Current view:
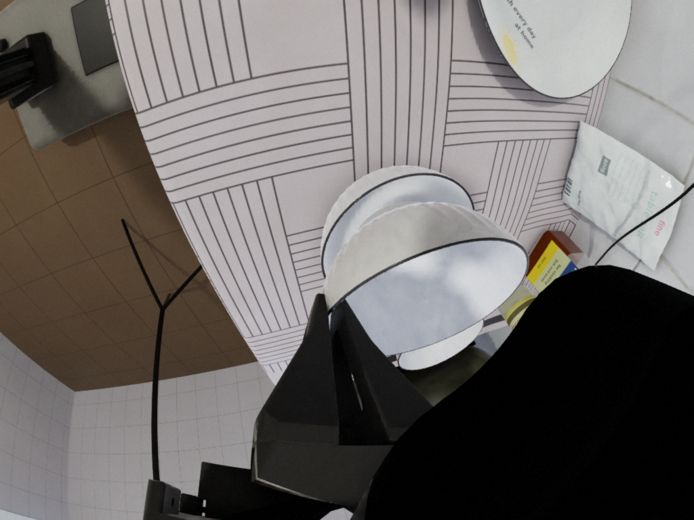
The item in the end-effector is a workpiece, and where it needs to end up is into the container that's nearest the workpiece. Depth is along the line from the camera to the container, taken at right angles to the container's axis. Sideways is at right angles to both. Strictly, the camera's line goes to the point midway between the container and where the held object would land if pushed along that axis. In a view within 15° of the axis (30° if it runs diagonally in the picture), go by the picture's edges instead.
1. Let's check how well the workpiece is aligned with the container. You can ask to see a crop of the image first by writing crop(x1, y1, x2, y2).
crop(180, 50, 570, 440)
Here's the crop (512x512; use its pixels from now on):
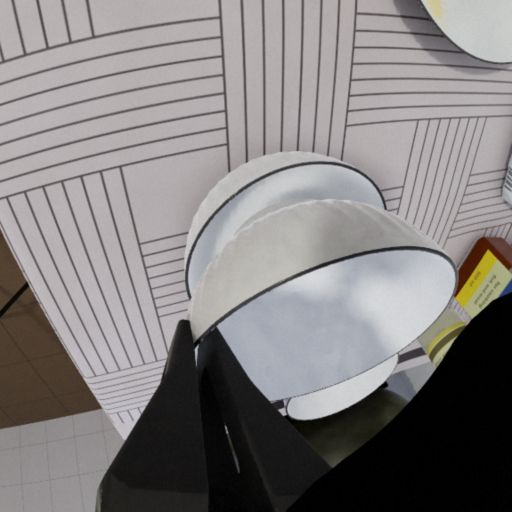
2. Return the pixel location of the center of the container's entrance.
(294, 261)
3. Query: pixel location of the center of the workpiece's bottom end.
(285, 241)
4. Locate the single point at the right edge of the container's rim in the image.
(383, 203)
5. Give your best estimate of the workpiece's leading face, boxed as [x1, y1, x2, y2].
[227, 197, 339, 278]
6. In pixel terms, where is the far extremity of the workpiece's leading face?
(302, 268)
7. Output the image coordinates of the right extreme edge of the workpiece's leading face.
(337, 215)
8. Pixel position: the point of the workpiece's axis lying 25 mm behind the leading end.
(303, 284)
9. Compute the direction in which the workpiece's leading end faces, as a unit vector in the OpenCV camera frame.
[-0.22, -0.78, 0.58]
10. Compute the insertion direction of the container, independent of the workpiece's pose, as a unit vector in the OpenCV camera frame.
[-0.28, -0.67, 0.69]
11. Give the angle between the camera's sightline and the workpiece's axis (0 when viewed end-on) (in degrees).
53
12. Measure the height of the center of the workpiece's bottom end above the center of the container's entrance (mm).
8
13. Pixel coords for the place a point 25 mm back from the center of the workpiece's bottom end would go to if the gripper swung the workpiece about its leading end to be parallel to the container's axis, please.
(308, 278)
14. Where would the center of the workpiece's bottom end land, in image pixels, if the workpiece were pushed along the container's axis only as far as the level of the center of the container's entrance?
(278, 232)
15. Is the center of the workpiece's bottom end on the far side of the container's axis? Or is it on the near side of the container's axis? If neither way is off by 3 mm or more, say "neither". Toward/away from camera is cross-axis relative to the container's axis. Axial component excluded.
near side
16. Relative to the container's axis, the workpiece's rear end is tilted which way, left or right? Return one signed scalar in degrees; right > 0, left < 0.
-7
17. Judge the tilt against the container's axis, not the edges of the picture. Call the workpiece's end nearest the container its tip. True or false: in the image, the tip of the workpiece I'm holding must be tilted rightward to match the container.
False
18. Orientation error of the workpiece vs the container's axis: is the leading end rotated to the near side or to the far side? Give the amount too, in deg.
6° to the near side
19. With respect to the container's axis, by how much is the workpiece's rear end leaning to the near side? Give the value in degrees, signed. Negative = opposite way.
-6
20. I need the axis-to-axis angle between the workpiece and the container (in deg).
10
